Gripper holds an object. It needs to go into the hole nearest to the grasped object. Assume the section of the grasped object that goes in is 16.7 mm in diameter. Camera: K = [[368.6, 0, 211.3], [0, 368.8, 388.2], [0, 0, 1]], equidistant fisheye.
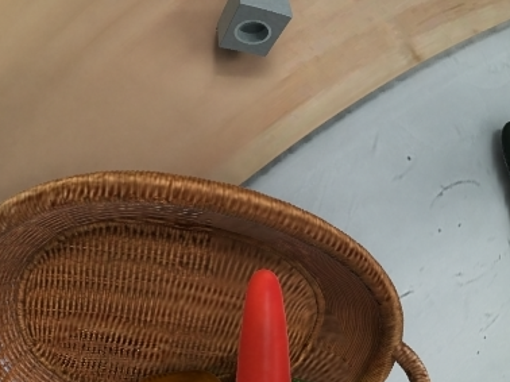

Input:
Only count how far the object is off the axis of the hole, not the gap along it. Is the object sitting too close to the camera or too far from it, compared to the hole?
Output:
Too far
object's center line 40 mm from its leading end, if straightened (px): (266, 351)

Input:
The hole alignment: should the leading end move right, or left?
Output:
right

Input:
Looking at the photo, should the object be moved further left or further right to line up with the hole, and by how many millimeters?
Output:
Further right, 5 mm
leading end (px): (263, 269)
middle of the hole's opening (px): (252, 32)
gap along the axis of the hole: 160 mm
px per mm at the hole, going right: 1.6
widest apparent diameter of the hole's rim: 31 px
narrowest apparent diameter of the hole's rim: 20 px
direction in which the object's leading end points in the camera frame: [-0.04, -0.97, -0.25]
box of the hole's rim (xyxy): [237, 22, 268, 42]
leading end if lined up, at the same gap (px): (273, 266)

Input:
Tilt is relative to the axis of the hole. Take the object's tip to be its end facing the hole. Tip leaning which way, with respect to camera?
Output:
Toward the camera.
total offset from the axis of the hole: 7 mm
